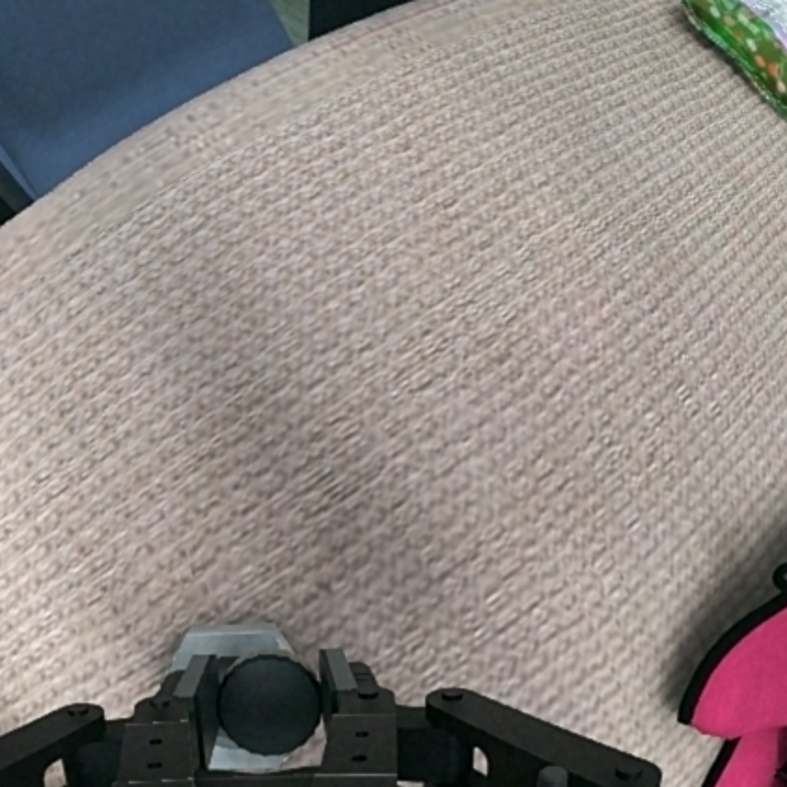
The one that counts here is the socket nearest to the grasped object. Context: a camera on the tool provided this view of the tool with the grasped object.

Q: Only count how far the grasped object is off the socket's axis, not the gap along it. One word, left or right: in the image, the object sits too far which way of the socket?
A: right
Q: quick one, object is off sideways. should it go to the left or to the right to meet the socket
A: to the left
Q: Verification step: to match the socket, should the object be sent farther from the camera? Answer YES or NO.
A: YES
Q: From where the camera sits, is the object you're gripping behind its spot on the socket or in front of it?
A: In front
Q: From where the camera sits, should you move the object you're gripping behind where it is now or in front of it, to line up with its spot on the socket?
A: Behind
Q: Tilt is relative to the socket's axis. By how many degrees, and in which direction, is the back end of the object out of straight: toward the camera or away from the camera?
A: 7°, toward the camera
